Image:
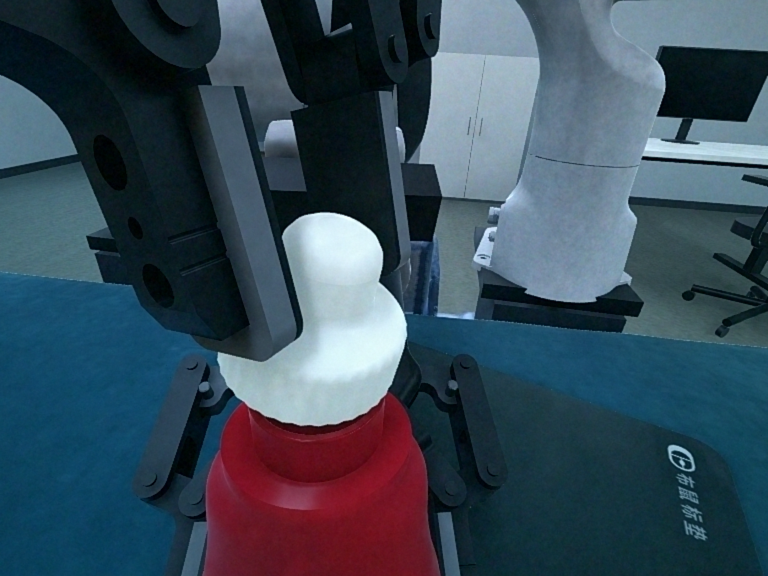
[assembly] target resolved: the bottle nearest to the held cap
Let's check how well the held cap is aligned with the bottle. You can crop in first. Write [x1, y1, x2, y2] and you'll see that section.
[40, 70, 460, 490]
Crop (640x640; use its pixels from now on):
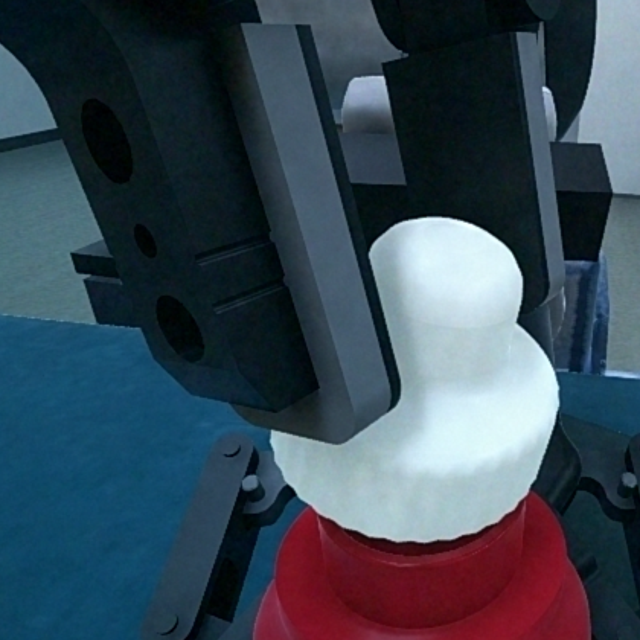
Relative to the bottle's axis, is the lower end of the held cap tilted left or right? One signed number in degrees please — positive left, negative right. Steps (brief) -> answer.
Lower end at (412, 429)
30 mm back along its center line: (451, 252)
If it were straight, that would be at (404, 233)
The difference has a component of 44.5 px right
At about 8.32 px/mm, that's 44.5 / 8.32 = 5.3 mm
Its rear end leans asin(5.3 / 30) = 10° that way, so its lower end points left
=> 10
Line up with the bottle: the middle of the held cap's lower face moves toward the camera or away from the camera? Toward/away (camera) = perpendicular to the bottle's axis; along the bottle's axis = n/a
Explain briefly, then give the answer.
Lower end at (412, 429), bottle at (424, 482)
Gap along the axis ≈ 6.2 mm
Pushed straight on, it lands at (414, 461)
Its miss has a component of 21.5 px away from the camera
Scale that way ≈ 4.51 px/mm
Offset = 21.5 / 4.51 = 4.8 mm
=> Toward
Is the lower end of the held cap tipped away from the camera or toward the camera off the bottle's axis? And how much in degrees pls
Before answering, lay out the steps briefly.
If it were straight, the held cap would be seen about 53° from end-on
It's seen about 45° from end-on
Its rear end leans 53 - 45 = 8° toward the camera, so its lower end points away from the camera
=> Away, 8°
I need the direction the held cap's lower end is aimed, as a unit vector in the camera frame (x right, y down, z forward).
[-0.26, 0.79, 0.55]
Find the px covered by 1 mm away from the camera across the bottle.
4.7
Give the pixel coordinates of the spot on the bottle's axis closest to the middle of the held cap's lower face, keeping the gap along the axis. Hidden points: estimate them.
(423, 448)
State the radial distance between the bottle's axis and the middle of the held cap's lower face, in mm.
5.0 mm
